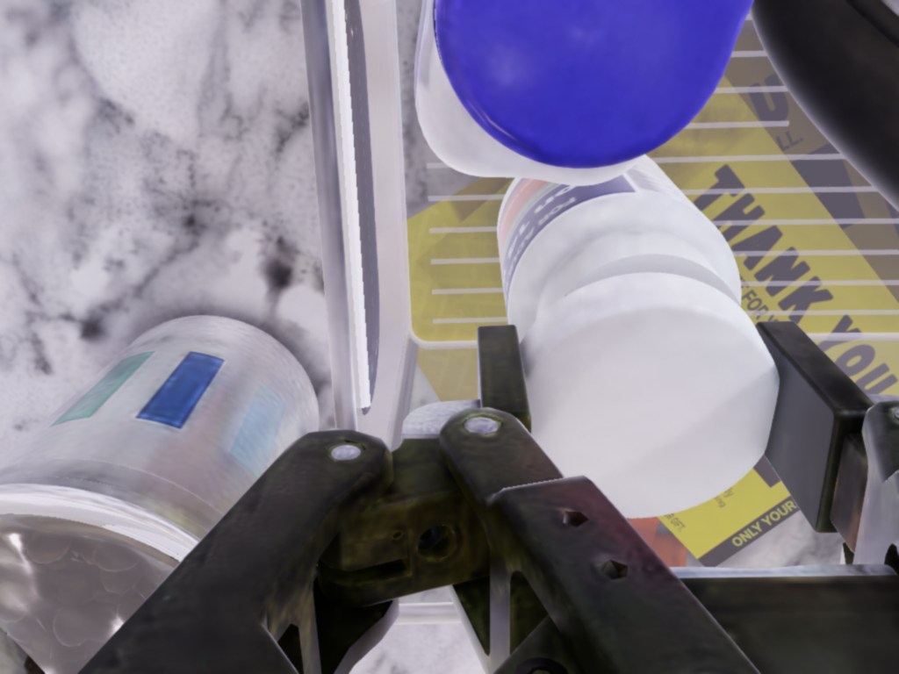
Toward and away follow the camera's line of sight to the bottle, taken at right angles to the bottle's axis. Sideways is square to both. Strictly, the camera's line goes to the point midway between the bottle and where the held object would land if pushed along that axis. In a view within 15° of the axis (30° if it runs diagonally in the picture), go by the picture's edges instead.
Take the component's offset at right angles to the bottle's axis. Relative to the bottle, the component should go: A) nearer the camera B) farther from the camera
B
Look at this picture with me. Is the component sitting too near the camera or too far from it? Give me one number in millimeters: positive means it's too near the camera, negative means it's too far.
+3 mm
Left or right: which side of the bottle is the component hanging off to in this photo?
left
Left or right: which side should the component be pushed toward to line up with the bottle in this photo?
right
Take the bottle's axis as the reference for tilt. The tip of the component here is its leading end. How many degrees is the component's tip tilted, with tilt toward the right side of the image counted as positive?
3°
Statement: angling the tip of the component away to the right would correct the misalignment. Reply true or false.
false
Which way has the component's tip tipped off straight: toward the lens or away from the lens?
Toward the lens, by 7°.
